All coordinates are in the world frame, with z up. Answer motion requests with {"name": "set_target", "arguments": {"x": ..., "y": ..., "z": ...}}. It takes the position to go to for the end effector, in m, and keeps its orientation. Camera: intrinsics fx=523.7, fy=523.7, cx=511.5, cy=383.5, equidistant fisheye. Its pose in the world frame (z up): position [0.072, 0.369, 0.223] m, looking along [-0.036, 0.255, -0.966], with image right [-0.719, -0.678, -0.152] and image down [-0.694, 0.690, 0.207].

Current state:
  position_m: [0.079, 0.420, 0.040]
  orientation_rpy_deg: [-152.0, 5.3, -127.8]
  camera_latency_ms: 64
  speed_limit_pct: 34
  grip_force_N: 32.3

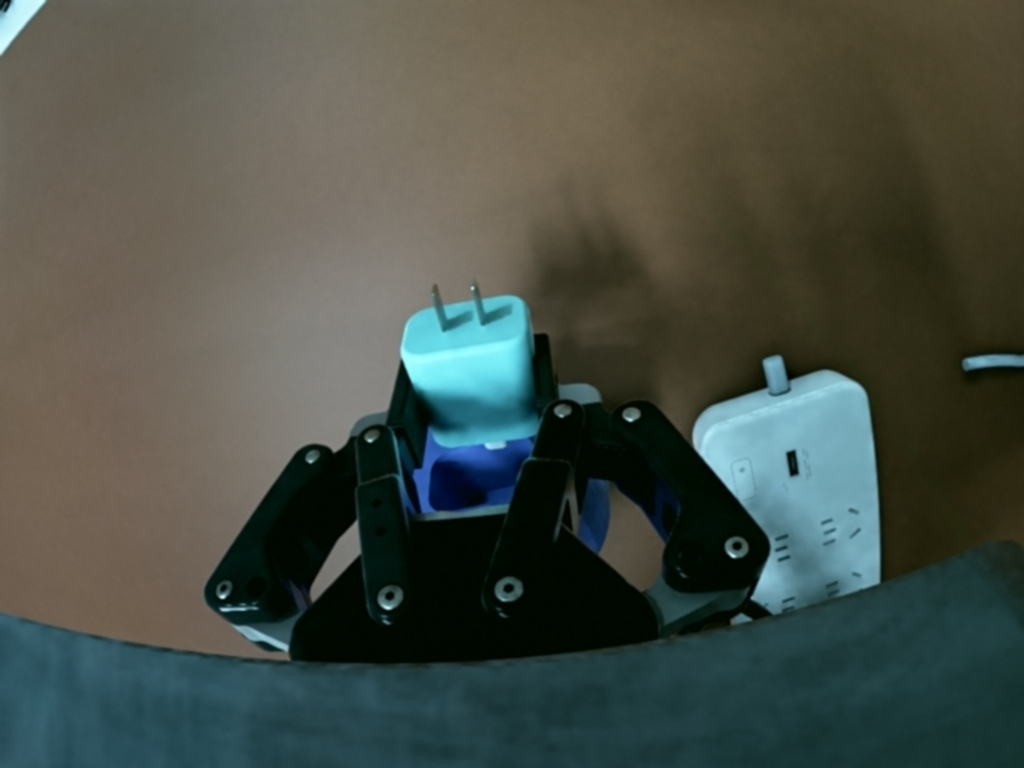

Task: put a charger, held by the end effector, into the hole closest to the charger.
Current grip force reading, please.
32.3 N

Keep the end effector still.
{"name": "set_target", "arguments": {"x": 0.079, "y": 0.420, "z": 0.040}}

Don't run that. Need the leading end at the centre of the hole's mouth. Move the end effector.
{"name": "set_target", "arguments": {"x": 0.077, "y": 0.430, "z": 0.048}}
